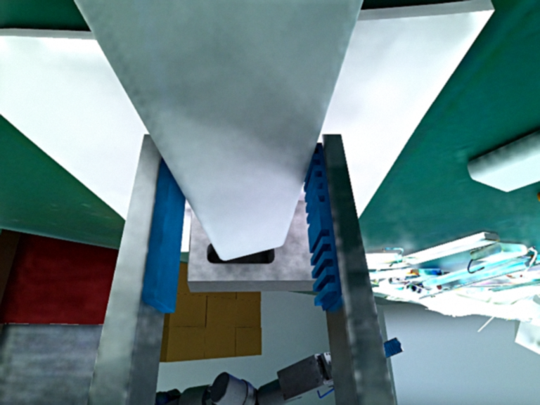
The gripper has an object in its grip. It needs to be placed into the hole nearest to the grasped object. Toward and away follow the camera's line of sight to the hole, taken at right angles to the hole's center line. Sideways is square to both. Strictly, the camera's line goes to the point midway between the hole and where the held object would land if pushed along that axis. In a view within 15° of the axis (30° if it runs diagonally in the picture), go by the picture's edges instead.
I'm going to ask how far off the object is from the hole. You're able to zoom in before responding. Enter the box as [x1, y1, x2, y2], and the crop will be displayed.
[180, 80, 390, 290]
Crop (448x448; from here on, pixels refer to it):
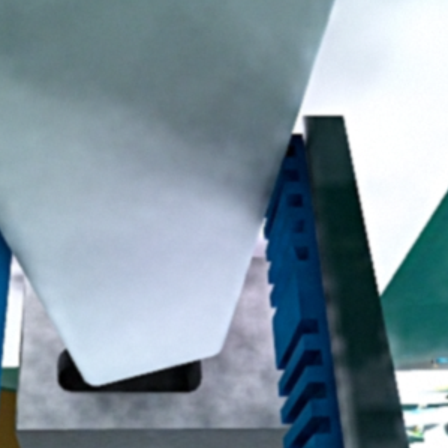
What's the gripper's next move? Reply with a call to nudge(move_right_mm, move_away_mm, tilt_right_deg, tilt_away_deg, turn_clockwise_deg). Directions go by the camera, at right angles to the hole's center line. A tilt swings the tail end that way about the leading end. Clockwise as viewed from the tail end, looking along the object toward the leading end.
nudge(-3.3, -5.2, 7, 5, 13)
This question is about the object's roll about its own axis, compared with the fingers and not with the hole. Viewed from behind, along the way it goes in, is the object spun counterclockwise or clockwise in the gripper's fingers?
counterclockwise
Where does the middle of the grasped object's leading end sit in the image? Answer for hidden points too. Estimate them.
(151, 350)
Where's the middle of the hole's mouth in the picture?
(130, 369)
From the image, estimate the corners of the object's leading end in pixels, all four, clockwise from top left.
(76, 347), (215, 312), (226, 352), (84, 389)
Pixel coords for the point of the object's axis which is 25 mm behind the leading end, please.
(149, 326)
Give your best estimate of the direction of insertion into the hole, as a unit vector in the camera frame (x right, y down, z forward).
[-0.18, 0.39, 0.91]
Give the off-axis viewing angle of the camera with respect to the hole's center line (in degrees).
15
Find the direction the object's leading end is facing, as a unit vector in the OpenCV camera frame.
[-0.04, 0.35, 0.93]
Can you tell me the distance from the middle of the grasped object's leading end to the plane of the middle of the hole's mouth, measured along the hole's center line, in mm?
9
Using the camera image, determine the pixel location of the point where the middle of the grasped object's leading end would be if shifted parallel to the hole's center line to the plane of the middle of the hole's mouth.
(147, 358)
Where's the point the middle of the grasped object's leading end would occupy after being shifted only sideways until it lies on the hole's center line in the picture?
(133, 362)
